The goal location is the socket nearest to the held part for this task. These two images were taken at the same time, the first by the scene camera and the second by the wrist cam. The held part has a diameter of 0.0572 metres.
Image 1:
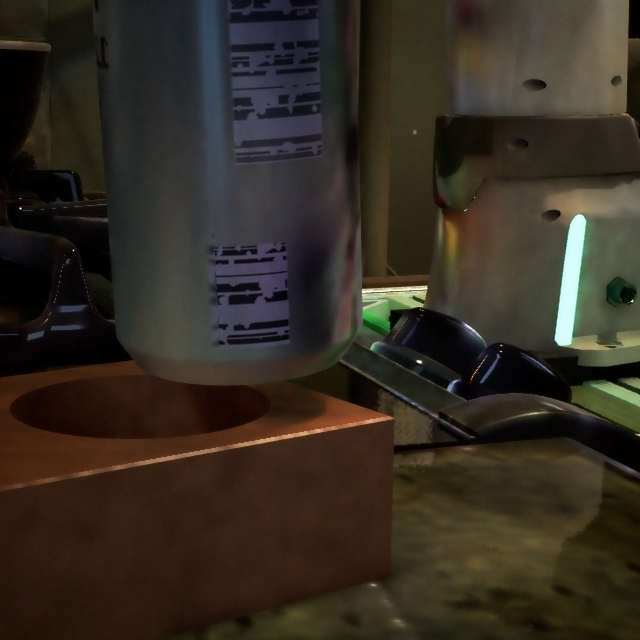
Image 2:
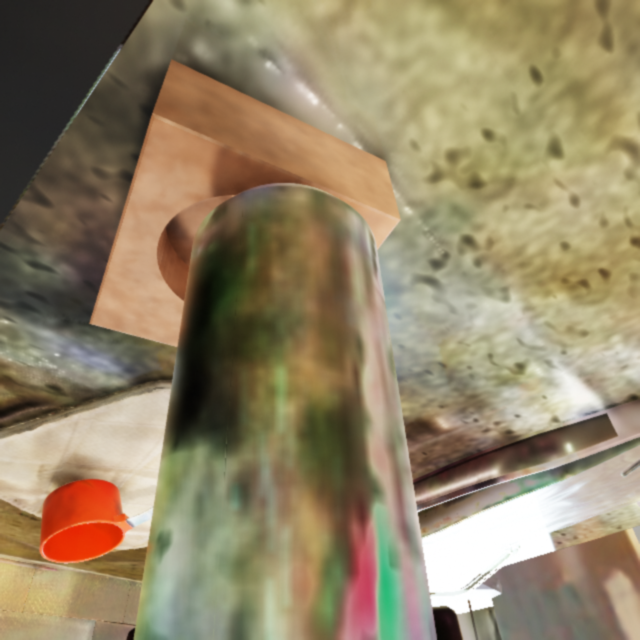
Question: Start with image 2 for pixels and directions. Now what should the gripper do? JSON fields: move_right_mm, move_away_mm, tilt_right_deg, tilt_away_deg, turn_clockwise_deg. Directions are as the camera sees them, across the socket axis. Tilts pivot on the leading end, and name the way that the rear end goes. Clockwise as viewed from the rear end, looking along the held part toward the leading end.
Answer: {"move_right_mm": -14.4, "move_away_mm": 19.0, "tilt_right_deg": 0, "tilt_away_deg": -5, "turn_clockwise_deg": 0}
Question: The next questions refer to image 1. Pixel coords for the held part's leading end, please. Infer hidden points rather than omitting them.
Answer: (241, 354)
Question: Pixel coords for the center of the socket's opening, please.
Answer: (142, 403)
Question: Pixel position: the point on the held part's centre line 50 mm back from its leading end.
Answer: (231, 140)
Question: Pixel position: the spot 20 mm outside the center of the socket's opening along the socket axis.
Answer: (141, 318)
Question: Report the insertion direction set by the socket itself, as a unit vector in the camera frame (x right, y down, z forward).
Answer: [-0.01, 0.98, 0.18]
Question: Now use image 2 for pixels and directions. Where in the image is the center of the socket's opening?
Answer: (242, 265)
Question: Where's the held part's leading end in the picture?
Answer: (285, 244)
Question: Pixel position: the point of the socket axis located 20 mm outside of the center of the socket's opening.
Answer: (239, 305)
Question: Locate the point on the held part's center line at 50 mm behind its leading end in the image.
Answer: (286, 378)
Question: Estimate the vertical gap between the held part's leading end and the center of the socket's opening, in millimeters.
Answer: 10.1 mm
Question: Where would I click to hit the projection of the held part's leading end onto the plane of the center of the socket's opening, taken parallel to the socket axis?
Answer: (285, 224)
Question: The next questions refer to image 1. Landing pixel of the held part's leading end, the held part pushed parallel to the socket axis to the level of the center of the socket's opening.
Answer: (241, 396)
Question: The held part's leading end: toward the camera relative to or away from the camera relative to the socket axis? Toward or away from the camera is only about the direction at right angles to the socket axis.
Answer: Away
